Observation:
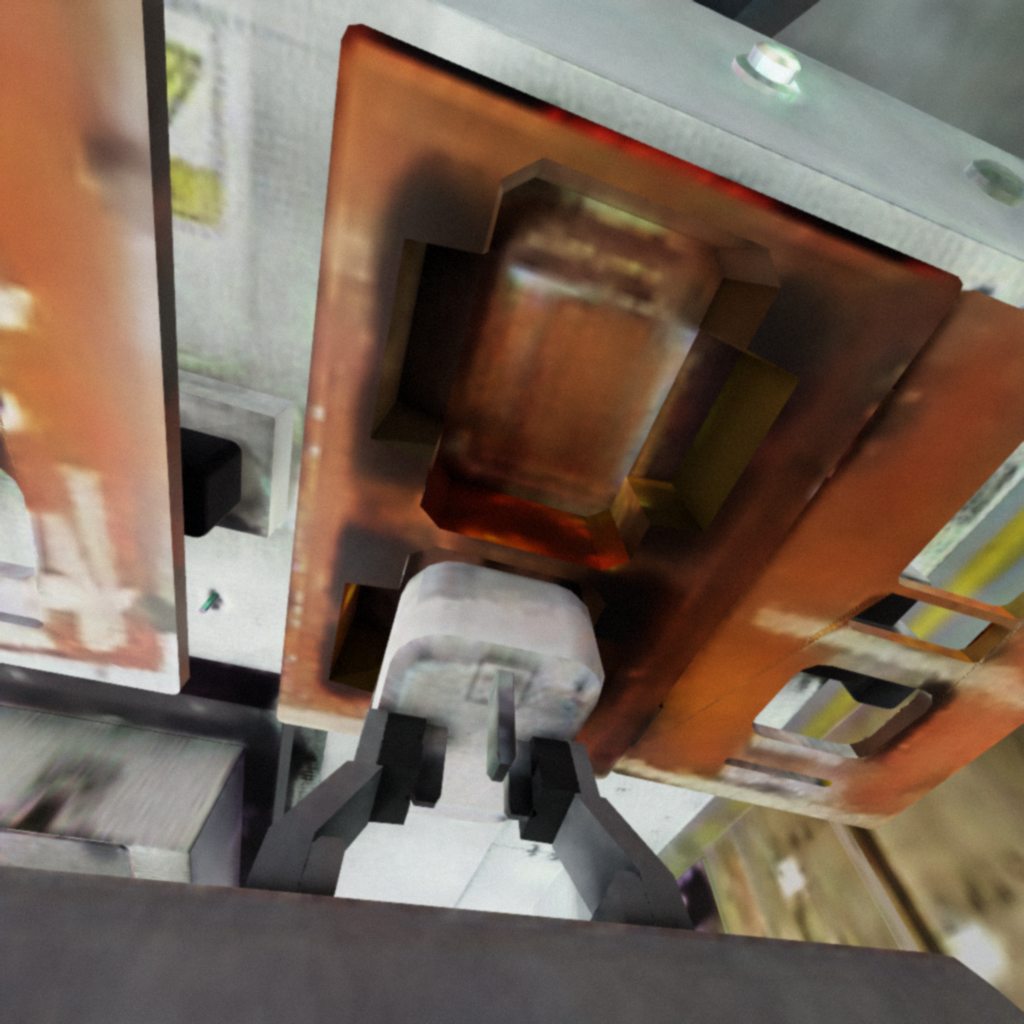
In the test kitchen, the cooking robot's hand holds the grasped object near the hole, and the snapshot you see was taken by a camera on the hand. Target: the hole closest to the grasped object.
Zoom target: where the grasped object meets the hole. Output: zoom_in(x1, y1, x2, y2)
zoom_in(70, 290, 700, 920)
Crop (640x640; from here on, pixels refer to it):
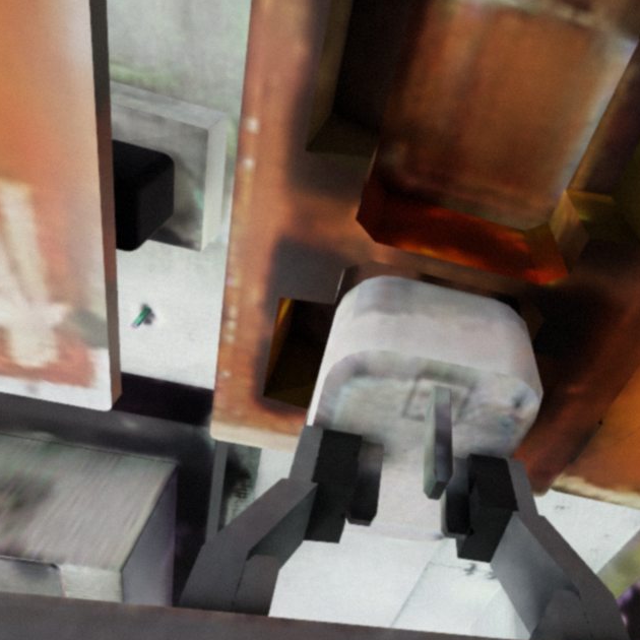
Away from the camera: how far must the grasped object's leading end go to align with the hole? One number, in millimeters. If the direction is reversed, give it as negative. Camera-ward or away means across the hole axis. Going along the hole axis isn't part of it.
3.4
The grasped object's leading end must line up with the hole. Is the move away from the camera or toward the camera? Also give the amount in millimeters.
Away, 3.4 mm
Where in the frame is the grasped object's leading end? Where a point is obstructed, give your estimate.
[411, 376]
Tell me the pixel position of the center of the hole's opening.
[412, 380]
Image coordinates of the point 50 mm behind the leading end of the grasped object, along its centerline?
[402, 547]
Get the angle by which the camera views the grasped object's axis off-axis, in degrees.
48°
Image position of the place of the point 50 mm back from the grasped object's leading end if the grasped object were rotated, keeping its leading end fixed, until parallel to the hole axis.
[398, 547]
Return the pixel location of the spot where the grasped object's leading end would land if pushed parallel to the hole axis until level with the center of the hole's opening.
[412, 373]
